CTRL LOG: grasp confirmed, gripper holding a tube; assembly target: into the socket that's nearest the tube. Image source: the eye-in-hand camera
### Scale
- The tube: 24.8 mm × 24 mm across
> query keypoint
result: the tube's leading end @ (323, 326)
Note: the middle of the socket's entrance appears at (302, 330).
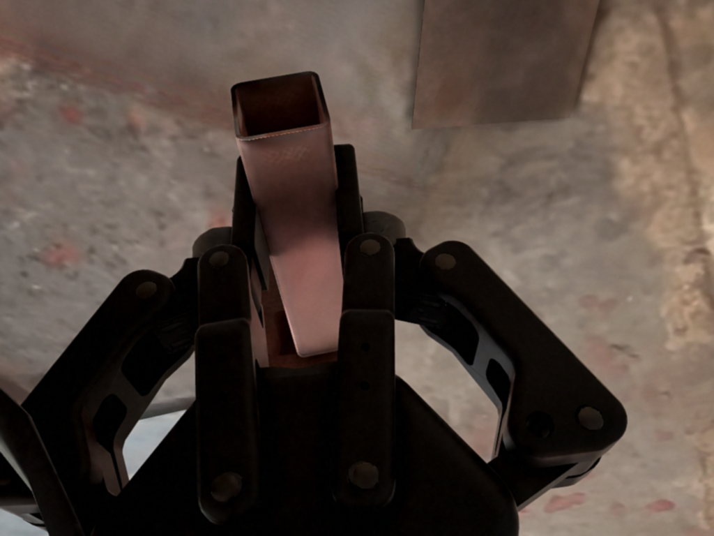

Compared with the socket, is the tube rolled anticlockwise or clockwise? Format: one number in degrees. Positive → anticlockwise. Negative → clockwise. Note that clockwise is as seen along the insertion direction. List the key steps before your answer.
Across its leading end, its midline runs from (293, 332) to (352, 320)
Matched to the socket, that would run from (293, 328) to (352, 324)
So it's rolled about 10° anticlockwise
Answer: 10
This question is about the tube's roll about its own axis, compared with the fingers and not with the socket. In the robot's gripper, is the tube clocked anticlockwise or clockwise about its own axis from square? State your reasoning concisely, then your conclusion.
Across its leading end, its midline runs from (293, 332) to (352, 320)
Square in the fingers, that would run from (293, 329) to (352, 323)
So it's rolled about 7° anticlockwise
Answer: Anticlockwise
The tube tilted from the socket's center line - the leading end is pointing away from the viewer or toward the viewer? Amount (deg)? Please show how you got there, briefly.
Leading end at (323, 326)
50 mm back along its center line: (307, 246)
If it were straight, that would be at (303, 220)
The difference has a component of 21.2 px toward the viewer
At about 1.53 px/mm, that's 21.2 / 1.53 = 13.9 mm
Its rear end leans asin(13.9 / 50) = 16° that way, so its leading end points away from the viewer
Answer: 16 degrees away
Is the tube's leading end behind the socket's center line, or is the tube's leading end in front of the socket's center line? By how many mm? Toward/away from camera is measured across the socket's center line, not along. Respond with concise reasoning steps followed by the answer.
Leading end at (323, 326), socket at (302, 330)
Gap along the axis ≈ 4.8 mm
Pushed straight in, it lands at (324, 335)
Its miss has a component of 9.6 px toward the viewer
Scale that way ≈ 1.61 px/mm
Offset = 9.6 / 1.61 = 6.0 mm
Answer: 6.0 mm in front
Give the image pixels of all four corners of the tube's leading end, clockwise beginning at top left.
(290, 307), (346, 296), (358, 346), (297, 358)
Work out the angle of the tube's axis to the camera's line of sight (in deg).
33
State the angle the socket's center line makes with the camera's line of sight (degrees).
49
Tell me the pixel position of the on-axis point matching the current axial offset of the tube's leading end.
(300, 321)
